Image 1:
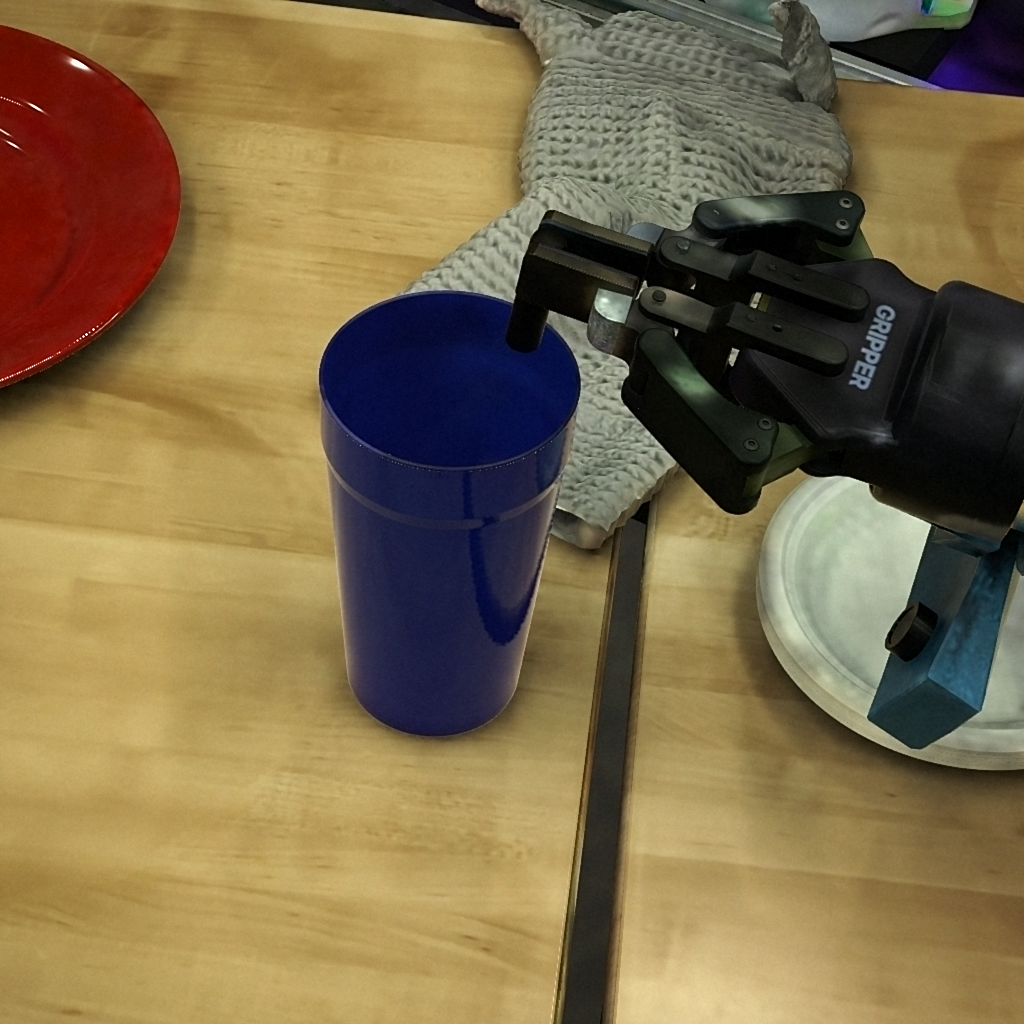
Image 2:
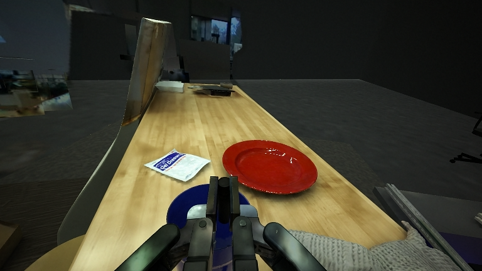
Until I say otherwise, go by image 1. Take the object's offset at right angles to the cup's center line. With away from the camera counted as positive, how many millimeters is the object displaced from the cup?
7 mm
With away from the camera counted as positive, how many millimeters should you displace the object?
-7 mm
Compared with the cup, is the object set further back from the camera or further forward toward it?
Further back
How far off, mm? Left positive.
-23 mm
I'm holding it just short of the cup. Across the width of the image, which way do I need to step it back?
To the left.
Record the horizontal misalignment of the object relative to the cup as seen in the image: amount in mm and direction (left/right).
23 mm right
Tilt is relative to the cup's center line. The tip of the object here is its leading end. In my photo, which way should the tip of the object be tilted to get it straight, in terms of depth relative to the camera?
Toward the camera
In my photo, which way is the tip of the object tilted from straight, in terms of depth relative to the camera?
Away from the camera
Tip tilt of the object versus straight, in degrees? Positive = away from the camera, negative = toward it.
+6°
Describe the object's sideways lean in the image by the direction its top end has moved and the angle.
Right, 7°
